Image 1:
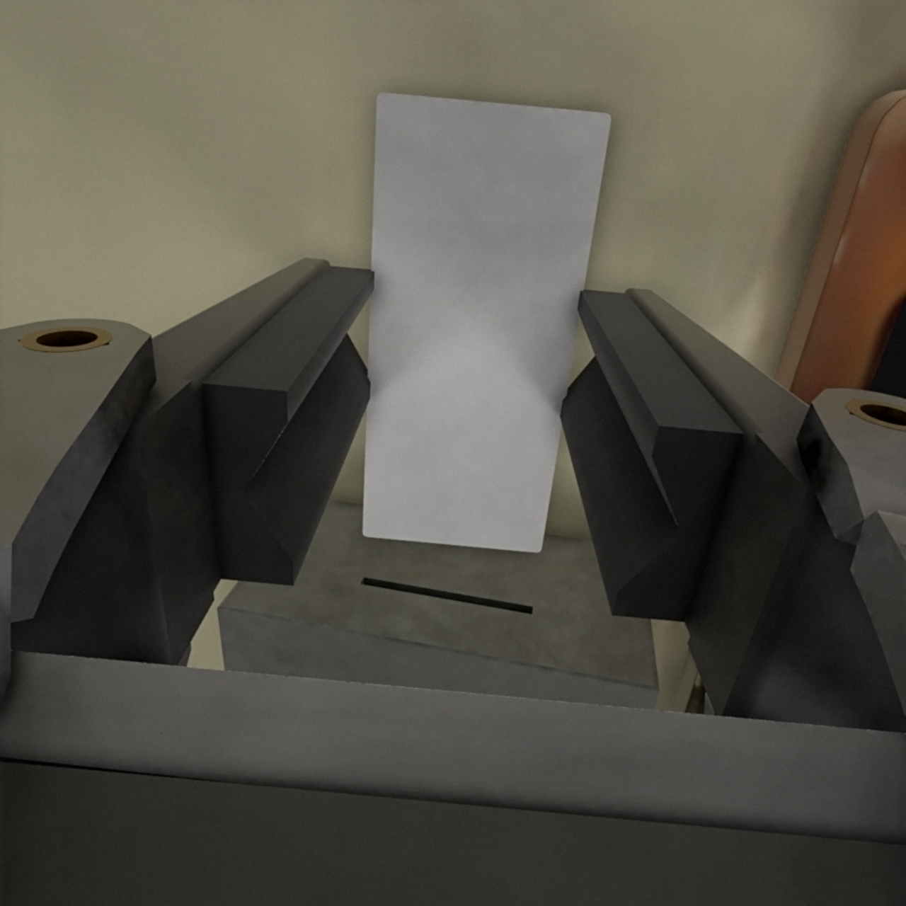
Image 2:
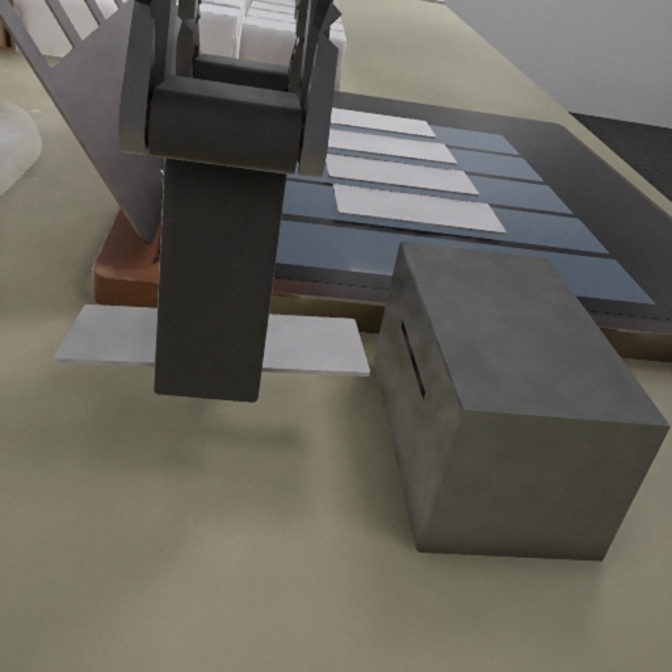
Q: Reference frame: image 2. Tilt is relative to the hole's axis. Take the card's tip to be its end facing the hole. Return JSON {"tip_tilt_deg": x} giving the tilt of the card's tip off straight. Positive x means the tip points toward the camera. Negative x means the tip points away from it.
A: {"tip_tilt_deg": 2}

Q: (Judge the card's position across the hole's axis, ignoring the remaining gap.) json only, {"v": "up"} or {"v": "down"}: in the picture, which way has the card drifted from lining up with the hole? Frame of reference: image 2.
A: {"v": "up"}

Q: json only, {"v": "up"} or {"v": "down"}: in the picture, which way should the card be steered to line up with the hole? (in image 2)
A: {"v": "down"}

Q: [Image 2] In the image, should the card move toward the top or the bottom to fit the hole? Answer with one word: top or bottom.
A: bottom

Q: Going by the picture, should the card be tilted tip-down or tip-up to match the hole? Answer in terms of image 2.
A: tip-down
